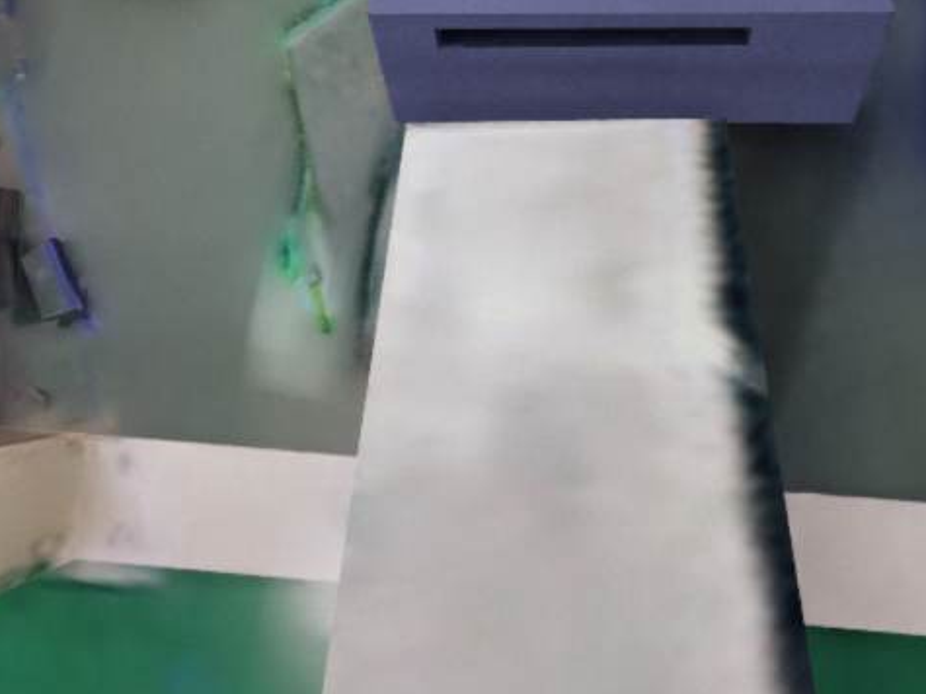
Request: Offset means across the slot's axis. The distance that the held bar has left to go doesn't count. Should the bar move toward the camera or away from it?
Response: toward
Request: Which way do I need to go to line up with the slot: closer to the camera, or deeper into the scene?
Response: Closer to the camera.
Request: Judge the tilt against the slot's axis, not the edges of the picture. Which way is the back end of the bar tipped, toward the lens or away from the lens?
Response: Away from the lens
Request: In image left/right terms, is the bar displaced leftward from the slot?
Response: Yes
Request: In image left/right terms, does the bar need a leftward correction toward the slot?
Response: No
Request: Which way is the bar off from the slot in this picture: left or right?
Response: left
